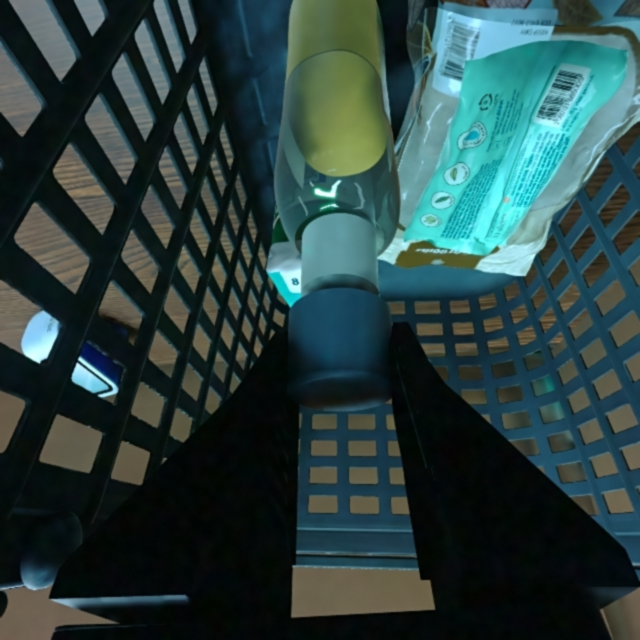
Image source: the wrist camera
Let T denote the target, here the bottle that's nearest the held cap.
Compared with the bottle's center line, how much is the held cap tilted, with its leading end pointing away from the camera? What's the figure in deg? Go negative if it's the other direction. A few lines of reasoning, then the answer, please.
Leading end at [339, 316]
20 mm back along its center line: [341, 375]
If it were straight, that would be at [339, 376]
The difference has a component of 0.5 px closer to the camera
At about 1.21 px/mm, that's 0.5 / 1.21 = 0.4 mm
Its back end leans asin(0.4 / 20) = 1° that way, so its leading end points farther from the camera
So: 1
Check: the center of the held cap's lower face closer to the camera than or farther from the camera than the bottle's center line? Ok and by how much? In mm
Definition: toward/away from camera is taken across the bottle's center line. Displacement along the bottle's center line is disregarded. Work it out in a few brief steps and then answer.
Leading end at [339, 316], bottle at [339, 298]
Gap along the axis ≈ 8.6 mm
Pushed straight on, it lands at [339, 293]
Its miss has a component of 5.2 px closer to the camera
Scale that way ≈ 1.61 px/mm
Offset = 5.2 / 1.61 = 3.2 mm
So: 3.2 mm closer
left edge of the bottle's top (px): [300, 299]
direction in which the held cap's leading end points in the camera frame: [0.00, -0.87, 0.50]
